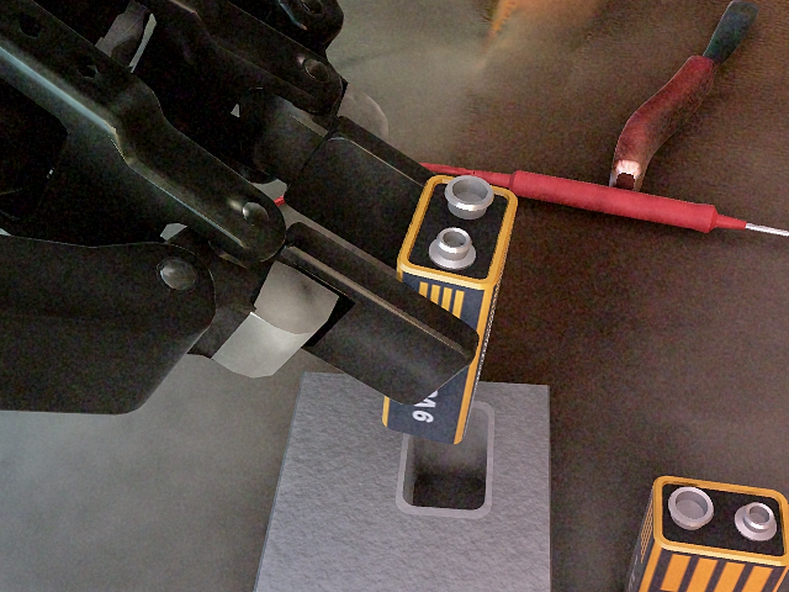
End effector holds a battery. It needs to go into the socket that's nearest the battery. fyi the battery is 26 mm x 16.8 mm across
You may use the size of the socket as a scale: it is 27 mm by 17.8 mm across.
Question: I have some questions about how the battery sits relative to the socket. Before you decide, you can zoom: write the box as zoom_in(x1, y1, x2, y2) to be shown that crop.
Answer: zoom_in(150, 142, 600, 592)
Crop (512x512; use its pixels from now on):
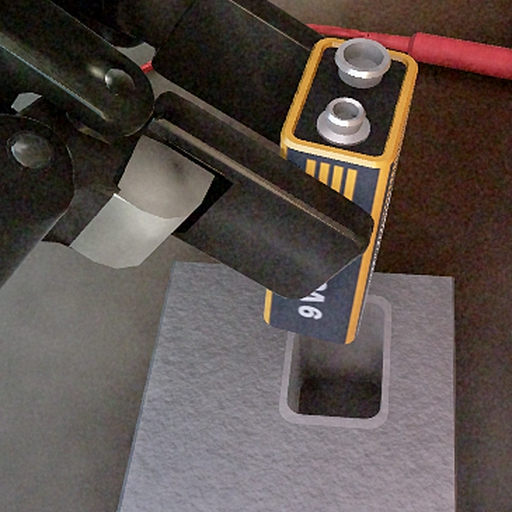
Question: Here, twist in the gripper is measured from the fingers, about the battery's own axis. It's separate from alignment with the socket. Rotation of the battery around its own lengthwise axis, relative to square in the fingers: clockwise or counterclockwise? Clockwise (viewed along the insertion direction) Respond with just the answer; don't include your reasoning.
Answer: clockwise
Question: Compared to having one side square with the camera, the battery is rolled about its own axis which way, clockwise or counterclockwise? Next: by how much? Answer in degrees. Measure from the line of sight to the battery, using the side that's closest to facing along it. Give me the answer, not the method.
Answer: clockwise, 6°
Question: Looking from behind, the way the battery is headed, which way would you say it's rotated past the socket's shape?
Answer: Clockwise.
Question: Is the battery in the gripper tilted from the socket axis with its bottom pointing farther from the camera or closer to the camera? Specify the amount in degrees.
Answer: farther, 1°
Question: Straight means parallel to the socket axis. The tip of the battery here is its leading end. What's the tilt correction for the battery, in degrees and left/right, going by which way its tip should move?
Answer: 6° right
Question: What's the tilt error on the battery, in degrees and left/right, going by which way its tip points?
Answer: 6° left
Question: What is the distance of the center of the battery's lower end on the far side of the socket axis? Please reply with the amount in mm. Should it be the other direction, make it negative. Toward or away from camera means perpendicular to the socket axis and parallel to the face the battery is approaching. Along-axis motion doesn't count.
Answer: +1
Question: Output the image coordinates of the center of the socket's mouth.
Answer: (337, 356)
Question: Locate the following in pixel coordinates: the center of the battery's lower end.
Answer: (322, 280)
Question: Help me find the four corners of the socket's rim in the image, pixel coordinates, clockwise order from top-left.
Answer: (298, 298), (385, 303), (380, 420), (285, 413)
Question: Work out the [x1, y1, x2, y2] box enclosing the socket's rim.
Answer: [285, 298, 385, 420]
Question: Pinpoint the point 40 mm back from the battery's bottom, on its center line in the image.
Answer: (348, 120)
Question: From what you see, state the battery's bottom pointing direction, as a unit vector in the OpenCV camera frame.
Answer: [-0.07, 0.69, 0.72]
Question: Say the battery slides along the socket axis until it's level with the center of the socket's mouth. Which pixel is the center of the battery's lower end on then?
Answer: (324, 352)
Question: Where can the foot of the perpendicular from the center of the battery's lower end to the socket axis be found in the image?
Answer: (337, 284)
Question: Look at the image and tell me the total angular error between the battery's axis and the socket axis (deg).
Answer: 6°
